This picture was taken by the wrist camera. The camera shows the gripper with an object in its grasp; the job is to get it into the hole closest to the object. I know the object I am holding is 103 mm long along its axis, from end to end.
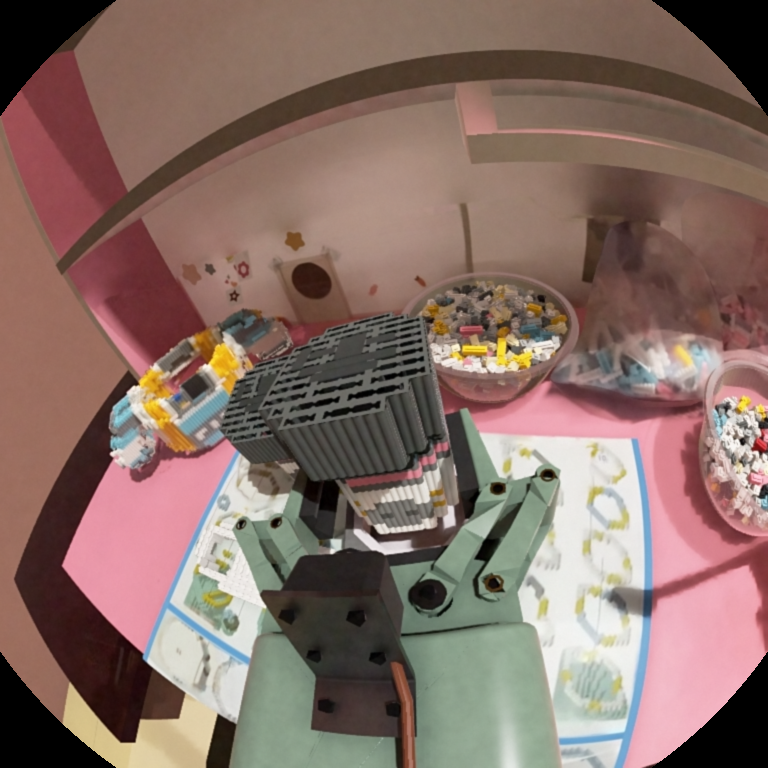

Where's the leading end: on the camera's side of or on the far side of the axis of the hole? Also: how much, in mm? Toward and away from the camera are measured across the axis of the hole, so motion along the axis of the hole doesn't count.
far side, 1 mm
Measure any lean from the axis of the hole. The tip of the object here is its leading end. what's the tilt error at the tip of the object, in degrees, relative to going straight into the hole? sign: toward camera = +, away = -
+12°
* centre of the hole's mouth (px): [412, 504]
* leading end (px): [408, 495]
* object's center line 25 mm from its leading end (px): [398, 469]
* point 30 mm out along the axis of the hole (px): [404, 484]
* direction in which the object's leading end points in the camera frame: [0.28, 0.81, 0.52]
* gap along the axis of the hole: 12 mm
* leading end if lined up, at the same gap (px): [409, 496]
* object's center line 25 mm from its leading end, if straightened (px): [400, 477]
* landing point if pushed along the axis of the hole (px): [411, 503]
